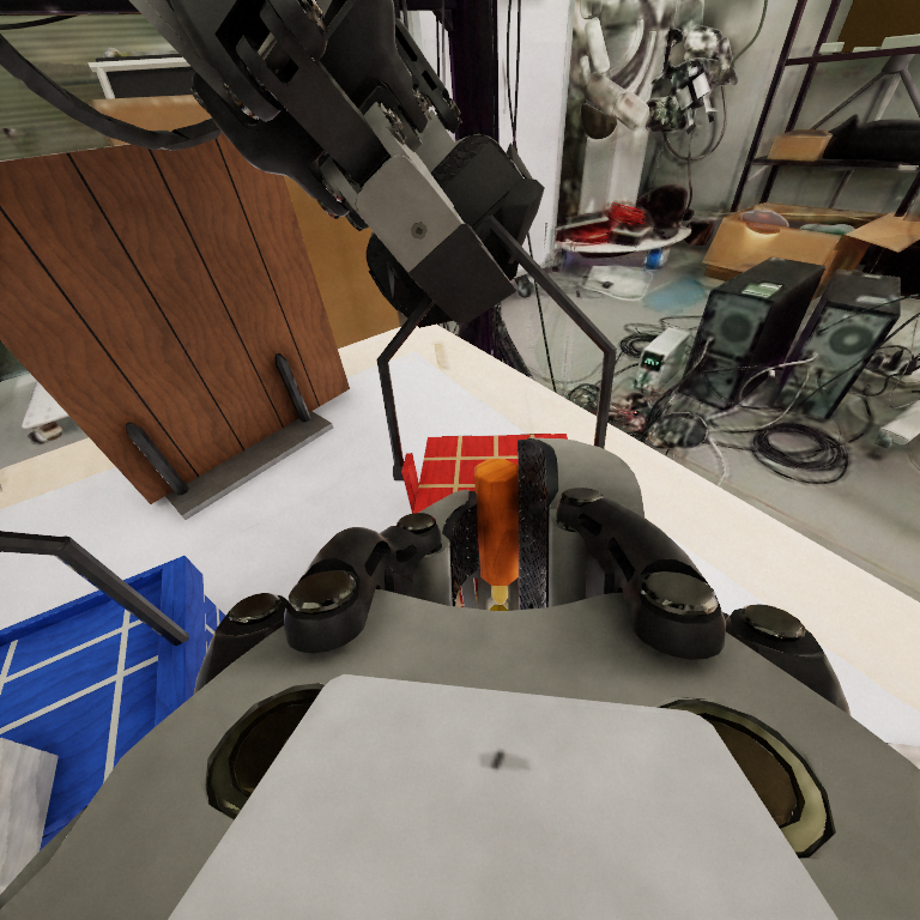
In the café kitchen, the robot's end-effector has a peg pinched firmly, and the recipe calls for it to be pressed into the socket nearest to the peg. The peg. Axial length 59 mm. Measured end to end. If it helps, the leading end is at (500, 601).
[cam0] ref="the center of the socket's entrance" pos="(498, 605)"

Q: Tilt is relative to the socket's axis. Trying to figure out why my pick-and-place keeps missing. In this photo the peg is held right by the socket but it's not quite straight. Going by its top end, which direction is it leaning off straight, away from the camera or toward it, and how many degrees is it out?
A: Away from the camera, 12°
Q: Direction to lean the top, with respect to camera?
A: Toward the camera.
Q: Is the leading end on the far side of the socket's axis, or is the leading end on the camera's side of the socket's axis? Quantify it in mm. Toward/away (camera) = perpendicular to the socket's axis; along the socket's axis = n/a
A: far side, 0.5 mm
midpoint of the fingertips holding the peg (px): (497, 508)
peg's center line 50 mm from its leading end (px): (497, 492)
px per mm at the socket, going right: 2.7
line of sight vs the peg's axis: 39°
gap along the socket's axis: 2.0 mm
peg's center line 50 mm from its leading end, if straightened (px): (497, 516)
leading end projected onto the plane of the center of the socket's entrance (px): (500, 604)
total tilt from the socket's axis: 12°
